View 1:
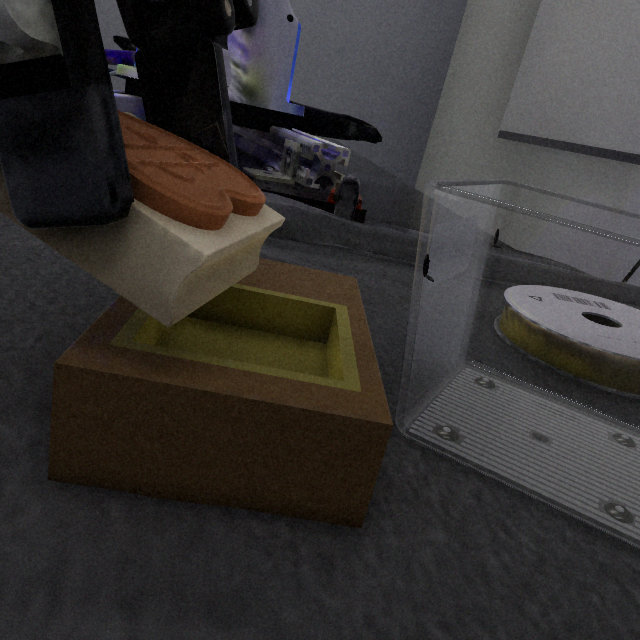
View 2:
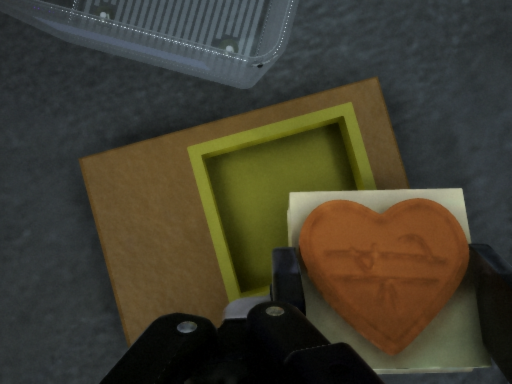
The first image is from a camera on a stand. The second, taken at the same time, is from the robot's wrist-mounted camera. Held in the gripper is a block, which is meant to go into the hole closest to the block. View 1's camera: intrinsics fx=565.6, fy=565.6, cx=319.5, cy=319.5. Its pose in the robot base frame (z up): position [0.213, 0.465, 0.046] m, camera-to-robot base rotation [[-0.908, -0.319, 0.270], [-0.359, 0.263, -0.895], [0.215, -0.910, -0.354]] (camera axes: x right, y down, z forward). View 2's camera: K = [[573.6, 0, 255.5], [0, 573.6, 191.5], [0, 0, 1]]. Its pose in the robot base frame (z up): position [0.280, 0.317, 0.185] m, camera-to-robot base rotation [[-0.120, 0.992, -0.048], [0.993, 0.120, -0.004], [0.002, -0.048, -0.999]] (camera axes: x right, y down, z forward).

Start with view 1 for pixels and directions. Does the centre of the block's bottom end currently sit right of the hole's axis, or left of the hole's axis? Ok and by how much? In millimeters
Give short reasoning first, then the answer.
Leading end at (131, 234), hole at (250, 321)
Gap along the axis ≈ 22.4 mm
Pushed straight in, it lands at (122, 320)
Its miss has a component of 126.2 px left
Scale that way ≈ 3.84 px/mm
Offset = 126.2 / 3.84 = 32.9 mm
Answer: 32.9 mm left

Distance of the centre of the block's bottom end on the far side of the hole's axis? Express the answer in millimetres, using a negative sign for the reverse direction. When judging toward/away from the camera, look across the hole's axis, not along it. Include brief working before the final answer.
Leading end at (131, 234), hole at (250, 321)
Gap along the axis ≈ 22.4 mm
Pushed straight in, it lands at (122, 320)
Its miss has a component of 16.6 px toward the camera
Scale that way ≈ 1.48 px/mm
Offset = 16.6 / 1.48 = 11.2 mm
Answer: -11.2

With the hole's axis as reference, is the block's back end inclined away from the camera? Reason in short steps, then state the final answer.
If it were straight, the block would be seen about 74° from end-on
It's seen about 66° from end-on
Its back end leans 74 - 66 = 8° toward the camera, so its leading end points away from the camera
Answer: no

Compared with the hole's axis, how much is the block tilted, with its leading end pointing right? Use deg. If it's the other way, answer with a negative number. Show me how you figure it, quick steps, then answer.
Leading end at (131, 234)
20 mm back along its center line: (166, 161)
If it were straight, that would be at (139, 149)
The difference has a component of 28.8 px right
At about 4.68 px/mm, that's 28.8 / 4.68 = 6.2 mm
Its back end leans asin(6.2 / 20) = 18° that way, so its leading end points left
Answer: -18

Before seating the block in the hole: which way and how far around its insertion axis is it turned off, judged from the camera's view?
clockwise 14°

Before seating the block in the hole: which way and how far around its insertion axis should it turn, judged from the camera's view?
counterclockwise 14°

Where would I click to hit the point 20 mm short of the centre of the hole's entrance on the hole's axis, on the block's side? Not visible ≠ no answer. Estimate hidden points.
(263, 254)

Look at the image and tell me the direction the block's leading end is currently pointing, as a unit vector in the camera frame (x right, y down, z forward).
[-0.52, 0.77, 0.38]

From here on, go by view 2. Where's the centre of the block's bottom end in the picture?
(373, 287)

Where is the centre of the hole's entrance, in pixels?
(292, 206)

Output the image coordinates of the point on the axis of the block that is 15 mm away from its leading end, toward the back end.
(383, 276)

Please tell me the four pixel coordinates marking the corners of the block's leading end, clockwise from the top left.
(286, 212), (445, 208), (470, 372), (294, 376)

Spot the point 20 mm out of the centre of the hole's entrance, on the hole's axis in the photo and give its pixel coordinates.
(296, 204)

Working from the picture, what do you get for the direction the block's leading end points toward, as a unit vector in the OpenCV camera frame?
[0.01, 0.37, 0.93]

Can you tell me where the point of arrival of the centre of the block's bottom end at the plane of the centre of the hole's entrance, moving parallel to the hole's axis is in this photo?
(360, 280)

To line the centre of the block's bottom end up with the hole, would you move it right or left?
left

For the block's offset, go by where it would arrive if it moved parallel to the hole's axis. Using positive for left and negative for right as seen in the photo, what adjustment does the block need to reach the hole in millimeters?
+23.4 mm
